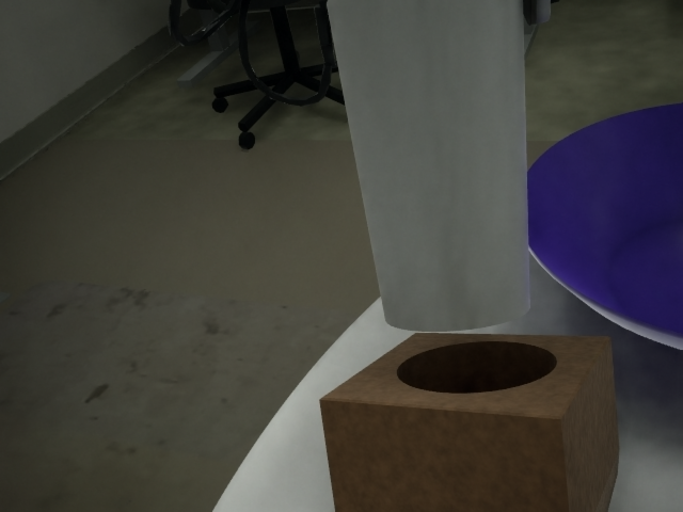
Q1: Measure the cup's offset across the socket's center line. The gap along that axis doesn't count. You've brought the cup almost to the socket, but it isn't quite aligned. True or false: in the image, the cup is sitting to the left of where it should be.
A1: True
